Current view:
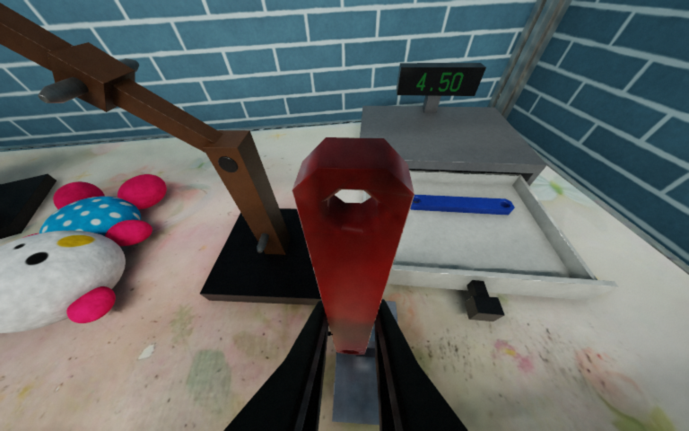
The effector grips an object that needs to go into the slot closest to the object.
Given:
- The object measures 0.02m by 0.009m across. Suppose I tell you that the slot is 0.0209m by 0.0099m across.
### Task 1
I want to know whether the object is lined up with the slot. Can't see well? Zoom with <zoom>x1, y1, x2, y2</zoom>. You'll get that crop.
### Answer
<zoom>290, 290, 410, 410</zoom>
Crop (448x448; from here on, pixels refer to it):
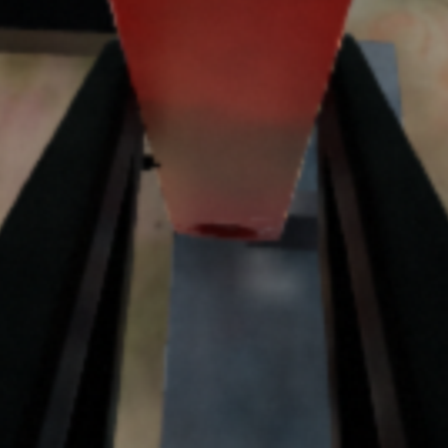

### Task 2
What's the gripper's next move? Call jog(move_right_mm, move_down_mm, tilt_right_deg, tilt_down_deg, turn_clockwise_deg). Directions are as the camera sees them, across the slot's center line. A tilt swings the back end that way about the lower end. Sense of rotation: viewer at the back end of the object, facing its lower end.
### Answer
jog(14.1, 1.0, 0, 0, -1)

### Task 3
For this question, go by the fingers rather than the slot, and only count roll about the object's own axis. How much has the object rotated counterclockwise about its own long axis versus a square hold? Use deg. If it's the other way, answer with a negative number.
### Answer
-1

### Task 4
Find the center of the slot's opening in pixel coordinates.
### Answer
(299, 219)

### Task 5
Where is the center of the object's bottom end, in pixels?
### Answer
(226, 212)

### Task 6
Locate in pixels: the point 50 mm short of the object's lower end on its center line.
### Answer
(227, 145)

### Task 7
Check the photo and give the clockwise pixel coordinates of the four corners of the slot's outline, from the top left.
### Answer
(246, 187), (351, 193), (355, 253), (245, 246)

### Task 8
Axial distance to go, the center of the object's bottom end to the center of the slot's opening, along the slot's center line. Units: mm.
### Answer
Can't tell exactly from nearly end-on: roughly 0 to 16 mm. A look from the side would help.

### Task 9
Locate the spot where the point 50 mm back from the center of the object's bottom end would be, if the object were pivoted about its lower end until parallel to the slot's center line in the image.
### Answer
(225, 148)

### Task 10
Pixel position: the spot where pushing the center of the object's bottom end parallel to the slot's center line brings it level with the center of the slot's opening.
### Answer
(226, 214)
